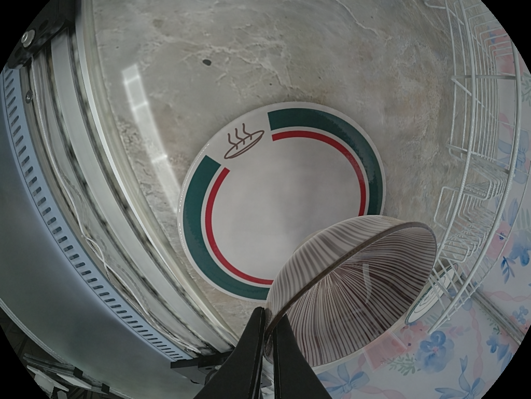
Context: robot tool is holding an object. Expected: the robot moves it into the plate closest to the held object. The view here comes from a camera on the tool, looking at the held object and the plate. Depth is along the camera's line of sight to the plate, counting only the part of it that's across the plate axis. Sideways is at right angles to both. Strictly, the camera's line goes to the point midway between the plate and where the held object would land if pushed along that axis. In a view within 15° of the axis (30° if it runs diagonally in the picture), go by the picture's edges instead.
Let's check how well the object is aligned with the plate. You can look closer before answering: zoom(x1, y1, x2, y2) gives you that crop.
zoom(120, 40, 450, 370)
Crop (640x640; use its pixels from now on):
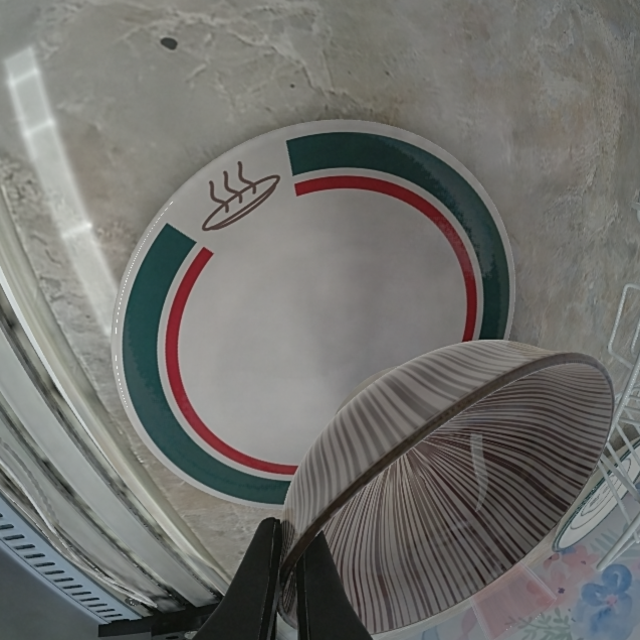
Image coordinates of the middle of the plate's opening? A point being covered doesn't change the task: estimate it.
[347, 360]
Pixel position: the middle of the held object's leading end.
[388, 420]
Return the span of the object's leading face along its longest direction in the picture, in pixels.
129 px
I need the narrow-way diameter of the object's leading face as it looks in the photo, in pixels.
86 px
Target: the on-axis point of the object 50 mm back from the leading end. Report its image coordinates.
[461, 516]
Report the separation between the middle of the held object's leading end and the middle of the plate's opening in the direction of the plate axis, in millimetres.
22.7 mm
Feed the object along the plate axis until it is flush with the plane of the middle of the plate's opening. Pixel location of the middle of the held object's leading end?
[365, 387]
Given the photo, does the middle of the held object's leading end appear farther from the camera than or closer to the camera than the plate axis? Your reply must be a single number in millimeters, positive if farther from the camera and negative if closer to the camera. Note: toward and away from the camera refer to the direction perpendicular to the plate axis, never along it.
17.3
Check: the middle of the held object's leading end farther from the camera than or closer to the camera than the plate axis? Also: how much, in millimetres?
Farther, 17.3 mm
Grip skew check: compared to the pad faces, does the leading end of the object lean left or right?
Left
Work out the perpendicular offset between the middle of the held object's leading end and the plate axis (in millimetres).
17.3 mm
